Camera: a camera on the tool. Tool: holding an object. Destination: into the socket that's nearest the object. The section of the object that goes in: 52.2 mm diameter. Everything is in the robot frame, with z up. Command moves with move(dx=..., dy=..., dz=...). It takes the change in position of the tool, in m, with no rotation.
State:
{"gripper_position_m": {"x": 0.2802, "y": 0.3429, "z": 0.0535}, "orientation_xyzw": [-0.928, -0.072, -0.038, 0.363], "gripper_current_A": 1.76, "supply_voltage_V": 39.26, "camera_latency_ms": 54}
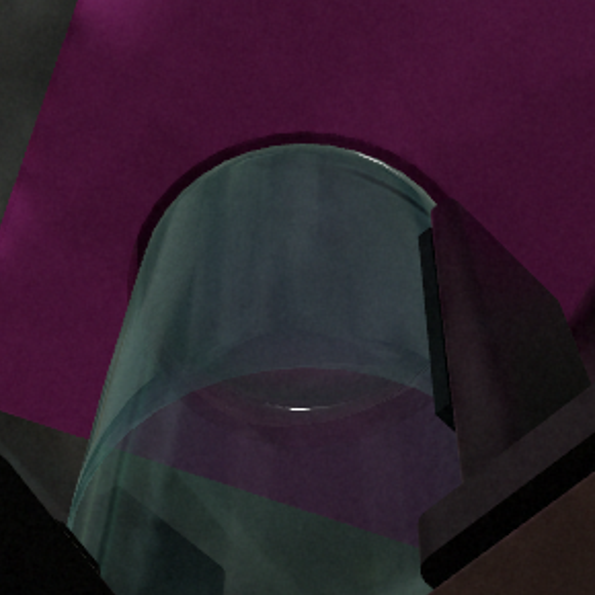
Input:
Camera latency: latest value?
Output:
54 ms
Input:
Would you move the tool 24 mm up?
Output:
move(dx=0.0000, dy=0.0000, dz=0.0240)
